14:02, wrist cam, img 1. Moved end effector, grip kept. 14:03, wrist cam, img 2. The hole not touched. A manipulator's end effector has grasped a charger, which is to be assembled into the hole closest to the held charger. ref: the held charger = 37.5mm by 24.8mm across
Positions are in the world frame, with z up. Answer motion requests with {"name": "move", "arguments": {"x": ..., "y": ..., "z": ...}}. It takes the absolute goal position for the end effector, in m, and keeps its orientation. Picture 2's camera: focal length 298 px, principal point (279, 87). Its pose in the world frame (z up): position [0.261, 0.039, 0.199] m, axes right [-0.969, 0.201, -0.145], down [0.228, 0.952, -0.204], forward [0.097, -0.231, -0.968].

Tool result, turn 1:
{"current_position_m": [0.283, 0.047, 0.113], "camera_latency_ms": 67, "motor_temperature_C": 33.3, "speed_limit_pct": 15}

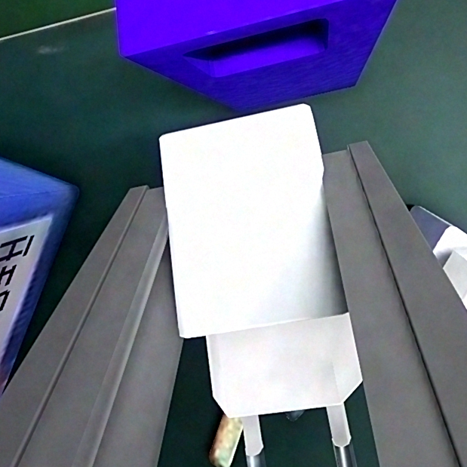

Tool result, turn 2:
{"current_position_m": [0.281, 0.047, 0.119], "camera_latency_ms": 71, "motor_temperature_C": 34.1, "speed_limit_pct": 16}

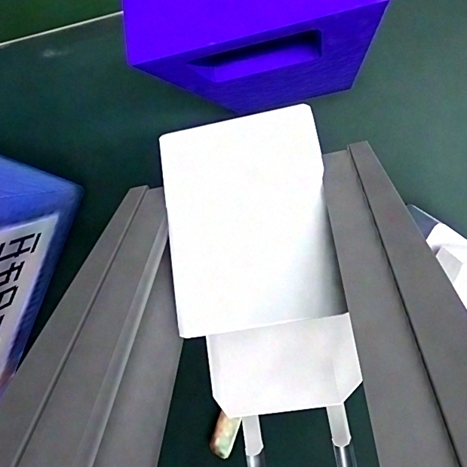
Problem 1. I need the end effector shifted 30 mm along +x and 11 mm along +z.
{"name": "move", "arguments": {"x": 0.311, "y": 0.047, "z": 0.130}}
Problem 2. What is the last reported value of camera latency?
71 ms
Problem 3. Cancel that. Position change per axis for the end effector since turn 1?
[-0.002, 0.000, 0.006]
